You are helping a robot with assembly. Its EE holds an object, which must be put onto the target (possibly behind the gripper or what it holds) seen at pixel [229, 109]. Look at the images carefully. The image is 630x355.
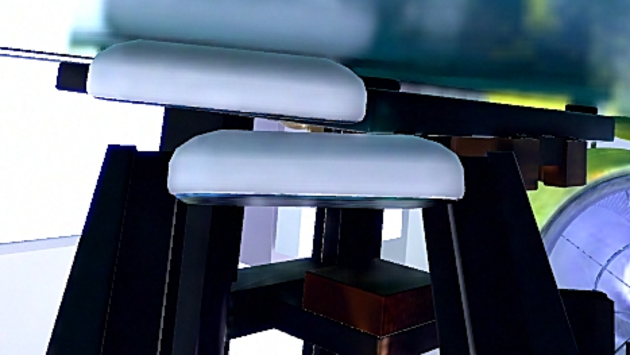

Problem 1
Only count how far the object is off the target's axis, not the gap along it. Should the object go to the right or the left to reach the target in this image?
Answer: The left

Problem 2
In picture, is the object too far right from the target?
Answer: Yes

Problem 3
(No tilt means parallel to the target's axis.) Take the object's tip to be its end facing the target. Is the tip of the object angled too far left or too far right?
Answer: Too far left

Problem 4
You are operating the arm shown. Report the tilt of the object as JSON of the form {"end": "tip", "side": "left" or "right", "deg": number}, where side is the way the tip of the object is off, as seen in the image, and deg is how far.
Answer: {"end": "tip", "side": "left", "deg": 4}

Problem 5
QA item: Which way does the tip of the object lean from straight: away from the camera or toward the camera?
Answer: The tip leans 11° away from the camera.
